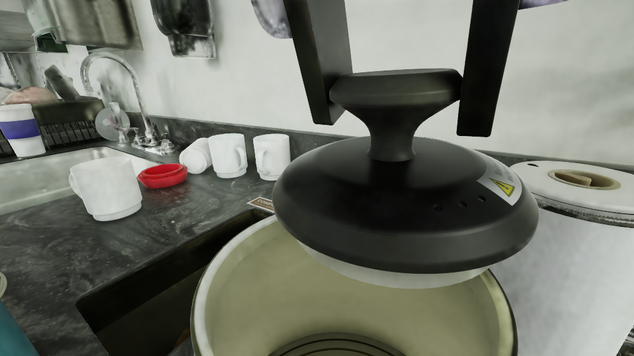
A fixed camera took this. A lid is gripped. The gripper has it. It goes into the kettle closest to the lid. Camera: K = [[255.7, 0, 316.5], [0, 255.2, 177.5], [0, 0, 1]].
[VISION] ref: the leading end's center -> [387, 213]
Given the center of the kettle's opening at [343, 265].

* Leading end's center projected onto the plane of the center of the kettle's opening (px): [386, 223]
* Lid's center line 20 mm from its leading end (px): [390, 161]
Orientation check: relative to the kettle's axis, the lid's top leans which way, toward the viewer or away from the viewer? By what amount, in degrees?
3° toward
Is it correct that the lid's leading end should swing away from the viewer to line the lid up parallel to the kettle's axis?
No
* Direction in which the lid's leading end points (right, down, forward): [0.06, 0.91, 0.41]
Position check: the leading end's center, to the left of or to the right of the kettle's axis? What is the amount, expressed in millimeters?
12.9 mm right
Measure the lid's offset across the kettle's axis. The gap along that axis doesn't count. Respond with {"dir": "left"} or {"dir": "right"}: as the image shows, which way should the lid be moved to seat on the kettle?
{"dir": "left"}
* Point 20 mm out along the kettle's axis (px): [344, 203]
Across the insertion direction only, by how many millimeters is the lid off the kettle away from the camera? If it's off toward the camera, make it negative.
+25.2 mm
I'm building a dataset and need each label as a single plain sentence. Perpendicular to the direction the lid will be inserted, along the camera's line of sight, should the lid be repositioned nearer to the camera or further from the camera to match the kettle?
It should be repositioned nearer to the camera.
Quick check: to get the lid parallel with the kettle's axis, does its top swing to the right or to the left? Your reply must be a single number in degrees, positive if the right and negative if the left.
+1
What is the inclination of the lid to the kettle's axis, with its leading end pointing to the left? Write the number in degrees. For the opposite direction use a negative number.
-1
